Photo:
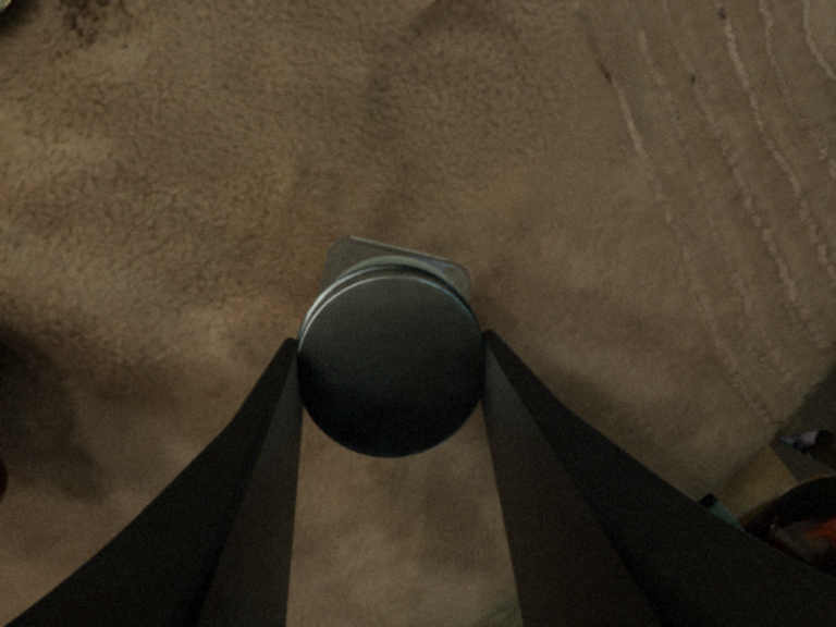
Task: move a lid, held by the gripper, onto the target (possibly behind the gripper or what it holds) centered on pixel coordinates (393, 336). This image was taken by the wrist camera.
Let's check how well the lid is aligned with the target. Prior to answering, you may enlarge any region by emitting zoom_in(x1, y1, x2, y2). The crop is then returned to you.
zoom_in(220, 190, 560, 530)
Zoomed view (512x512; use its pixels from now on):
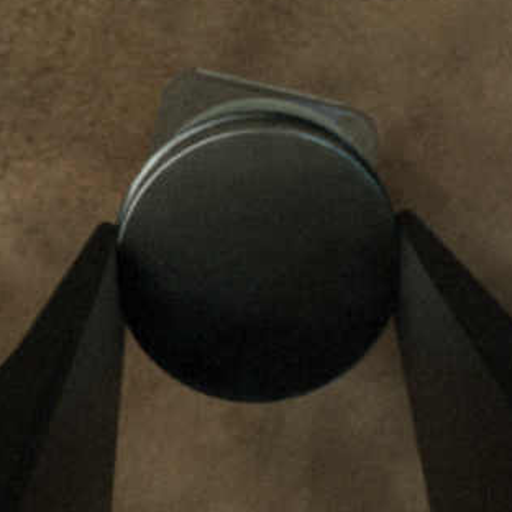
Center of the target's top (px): (262, 219)
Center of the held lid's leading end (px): (257, 250)
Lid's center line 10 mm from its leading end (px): (260, 269)
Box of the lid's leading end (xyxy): [114, 109, 396, 381]
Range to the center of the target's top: 14.4 cm
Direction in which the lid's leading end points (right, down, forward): [-0.08, -0.21, 0.97]
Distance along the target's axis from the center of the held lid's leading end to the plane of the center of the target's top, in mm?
Unclear from nearly end-on: roughly 0 to 14 mm. A side view would help.
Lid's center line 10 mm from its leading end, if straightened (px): (261, 264)
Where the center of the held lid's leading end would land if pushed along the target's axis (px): (255, 244)
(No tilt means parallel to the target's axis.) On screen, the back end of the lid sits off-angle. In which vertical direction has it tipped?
Down
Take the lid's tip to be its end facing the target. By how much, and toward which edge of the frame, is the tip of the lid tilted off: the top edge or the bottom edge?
5° toward the top edge
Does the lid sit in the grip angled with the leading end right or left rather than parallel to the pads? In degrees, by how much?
0°
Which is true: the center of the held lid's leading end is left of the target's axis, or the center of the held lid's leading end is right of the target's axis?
Left
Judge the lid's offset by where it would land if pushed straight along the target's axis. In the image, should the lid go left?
No
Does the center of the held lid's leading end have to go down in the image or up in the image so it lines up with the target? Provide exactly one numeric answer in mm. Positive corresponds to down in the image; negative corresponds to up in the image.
-4
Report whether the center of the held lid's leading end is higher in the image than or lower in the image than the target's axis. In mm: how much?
Lower, 4 mm
